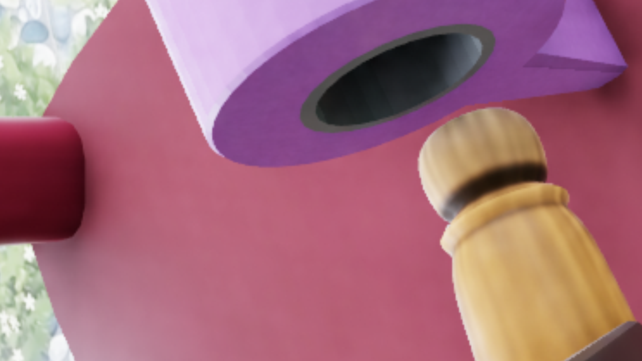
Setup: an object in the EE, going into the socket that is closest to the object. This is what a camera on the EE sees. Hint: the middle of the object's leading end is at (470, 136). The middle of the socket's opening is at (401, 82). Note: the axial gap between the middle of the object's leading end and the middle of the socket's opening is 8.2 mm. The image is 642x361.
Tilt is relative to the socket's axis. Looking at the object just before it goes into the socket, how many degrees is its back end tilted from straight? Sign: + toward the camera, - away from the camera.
+14°
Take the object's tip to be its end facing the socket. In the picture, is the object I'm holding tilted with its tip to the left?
No
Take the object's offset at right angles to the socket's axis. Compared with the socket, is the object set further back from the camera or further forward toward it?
Further back
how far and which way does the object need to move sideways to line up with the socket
5.5 mm left
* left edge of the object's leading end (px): (417, 157)
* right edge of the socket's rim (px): (482, 45)
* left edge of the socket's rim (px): (319, 120)
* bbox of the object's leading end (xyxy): [415, 102, 523, 167]
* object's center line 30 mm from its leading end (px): (547, 323)
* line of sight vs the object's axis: 63°
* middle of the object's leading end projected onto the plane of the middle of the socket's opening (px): (447, 88)
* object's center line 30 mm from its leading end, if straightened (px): (560, 320)
